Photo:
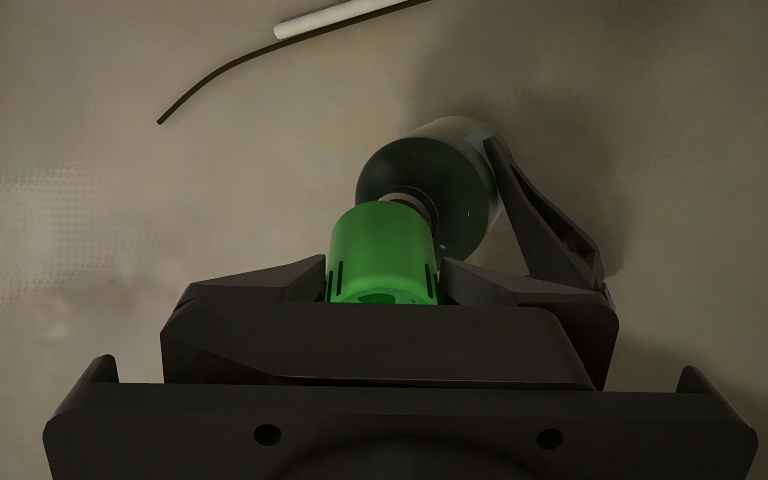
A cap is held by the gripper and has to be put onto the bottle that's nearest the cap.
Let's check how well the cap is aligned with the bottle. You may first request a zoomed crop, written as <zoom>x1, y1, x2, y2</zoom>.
<zoom>250, 140, 460, 350</zoom>
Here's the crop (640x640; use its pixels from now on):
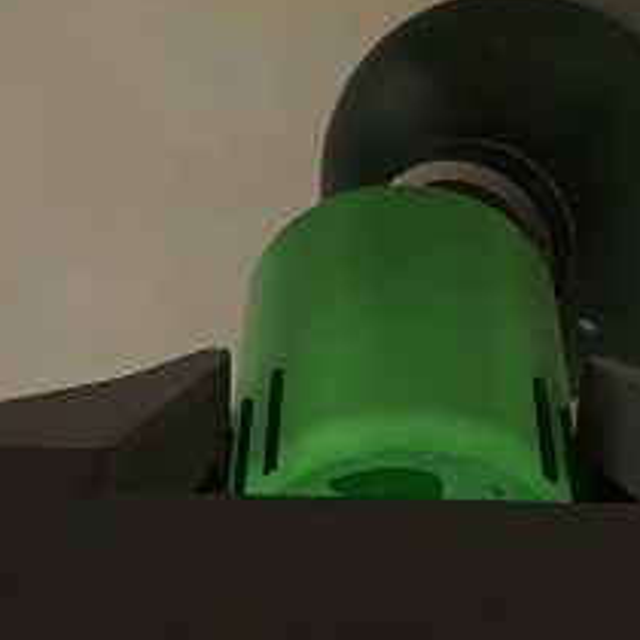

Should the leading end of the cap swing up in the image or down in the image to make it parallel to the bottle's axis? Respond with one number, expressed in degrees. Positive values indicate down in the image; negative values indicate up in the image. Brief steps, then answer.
Leading end at (400, 315)
30 mm back along its center line: (402, 482)
If it were straight, that would be at (298, 407)
The difference has a component of 72.0 px down in the image
At about 8.88 px/mm, that's 72.0 / 8.88 = 8.1 mm
Its tail end leans asin(8.1 / 30) = 16° that way, so its leading end points up in the image
=> 16

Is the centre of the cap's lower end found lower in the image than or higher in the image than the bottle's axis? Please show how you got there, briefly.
Leading end at (400, 315), bottle at (454, 259)
Gap along the axis ≈ 20.1 mm
Pushed straight on, it lands at (455, 265)
Its miss has a component of 6.1 px down in the image
Scale that way ≈ 7.45 px/mm
Offset = 6.1 / 7.45 = 0.8 mm
=> lower

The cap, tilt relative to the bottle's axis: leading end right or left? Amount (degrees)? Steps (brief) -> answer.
Leading end at (400, 315)
30 mm back along its center line: (402, 482)
If it were straight, that would be at (298, 407)
The difference has a component of 93.9 px right
At about 9.09 px/mm, that's 93.9 / 9.09 = 10.3 mm
Its tail end leans asin(10.3 / 30) = 20° that way, so its leading end points left
=> 20° left

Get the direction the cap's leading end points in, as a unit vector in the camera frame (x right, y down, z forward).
[-0.01, -0.57, 0.82]
